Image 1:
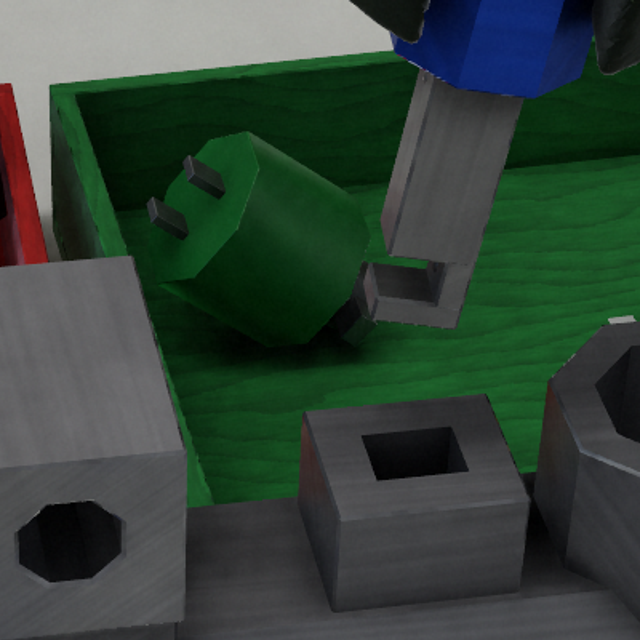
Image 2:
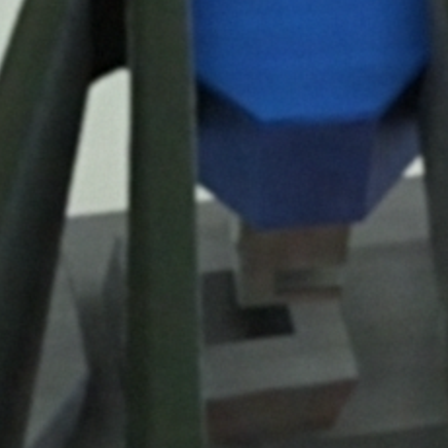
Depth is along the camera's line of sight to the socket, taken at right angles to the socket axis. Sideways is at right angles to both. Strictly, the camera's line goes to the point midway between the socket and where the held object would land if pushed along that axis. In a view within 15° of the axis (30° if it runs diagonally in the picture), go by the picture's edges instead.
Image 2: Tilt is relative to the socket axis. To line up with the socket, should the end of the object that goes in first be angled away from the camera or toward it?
toward
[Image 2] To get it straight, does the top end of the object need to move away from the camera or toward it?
Away
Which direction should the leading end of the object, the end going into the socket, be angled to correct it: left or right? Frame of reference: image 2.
left
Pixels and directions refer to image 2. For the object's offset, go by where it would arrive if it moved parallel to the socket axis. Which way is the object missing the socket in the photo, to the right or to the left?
It's missing it to the right.
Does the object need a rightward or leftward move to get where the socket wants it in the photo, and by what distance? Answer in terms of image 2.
Leftward, 2 mm
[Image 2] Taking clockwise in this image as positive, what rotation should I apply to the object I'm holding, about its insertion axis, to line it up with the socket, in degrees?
-6.8°
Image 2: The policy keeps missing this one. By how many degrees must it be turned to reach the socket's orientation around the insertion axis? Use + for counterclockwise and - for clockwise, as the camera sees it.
6.8°
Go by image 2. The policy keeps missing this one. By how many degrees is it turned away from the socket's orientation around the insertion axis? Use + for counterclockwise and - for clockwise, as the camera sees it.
-6.8°
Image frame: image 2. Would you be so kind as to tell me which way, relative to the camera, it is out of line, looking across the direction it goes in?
Toward the camera
